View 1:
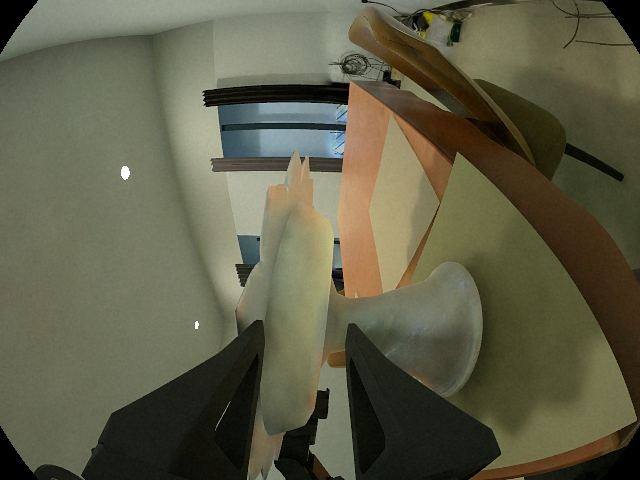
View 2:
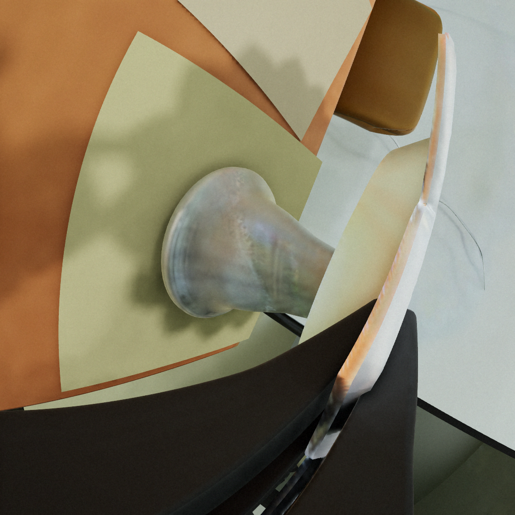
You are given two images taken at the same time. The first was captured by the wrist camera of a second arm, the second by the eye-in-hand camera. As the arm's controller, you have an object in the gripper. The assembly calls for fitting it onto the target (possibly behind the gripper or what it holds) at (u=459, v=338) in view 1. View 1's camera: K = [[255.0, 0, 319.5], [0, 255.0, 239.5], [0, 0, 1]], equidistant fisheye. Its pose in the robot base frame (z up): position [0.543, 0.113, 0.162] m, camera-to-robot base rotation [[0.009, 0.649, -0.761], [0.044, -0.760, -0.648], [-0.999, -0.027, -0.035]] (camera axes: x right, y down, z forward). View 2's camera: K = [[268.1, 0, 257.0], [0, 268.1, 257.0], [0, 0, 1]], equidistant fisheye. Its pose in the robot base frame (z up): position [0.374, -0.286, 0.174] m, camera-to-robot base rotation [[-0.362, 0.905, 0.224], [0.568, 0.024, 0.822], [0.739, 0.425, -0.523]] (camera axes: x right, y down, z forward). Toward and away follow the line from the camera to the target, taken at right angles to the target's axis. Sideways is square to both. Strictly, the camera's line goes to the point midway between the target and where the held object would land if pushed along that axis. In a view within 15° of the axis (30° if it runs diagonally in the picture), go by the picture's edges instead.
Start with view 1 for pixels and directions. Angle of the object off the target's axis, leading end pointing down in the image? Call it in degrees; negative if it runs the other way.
6
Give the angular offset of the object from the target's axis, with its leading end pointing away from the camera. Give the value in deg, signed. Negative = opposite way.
-3
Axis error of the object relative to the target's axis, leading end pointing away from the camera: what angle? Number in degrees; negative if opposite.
-3
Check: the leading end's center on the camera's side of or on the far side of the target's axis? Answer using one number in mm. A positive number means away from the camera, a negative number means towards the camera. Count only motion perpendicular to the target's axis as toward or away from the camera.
7.0
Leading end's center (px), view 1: (445, 329)
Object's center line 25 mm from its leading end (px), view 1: (423, 329)
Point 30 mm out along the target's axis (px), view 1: (434, 341)
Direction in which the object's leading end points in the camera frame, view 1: [0.99, 0.11, -0.05]
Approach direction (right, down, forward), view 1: [1.00, 0.03, 0.04]
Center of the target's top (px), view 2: (213, 252)
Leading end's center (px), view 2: (226, 244)
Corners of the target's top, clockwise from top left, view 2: (138, 30), (323, 162), (249, 338), (61, 392)
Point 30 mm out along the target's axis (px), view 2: (235, 266)
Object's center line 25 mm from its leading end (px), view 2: (246, 253)
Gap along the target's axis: 12.4 mm
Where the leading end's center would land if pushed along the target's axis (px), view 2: (217, 239)
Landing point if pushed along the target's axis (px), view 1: (455, 328)
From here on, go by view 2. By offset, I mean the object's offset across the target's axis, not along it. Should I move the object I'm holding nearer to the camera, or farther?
I should move it farther.
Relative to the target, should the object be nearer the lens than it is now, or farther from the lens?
Farther
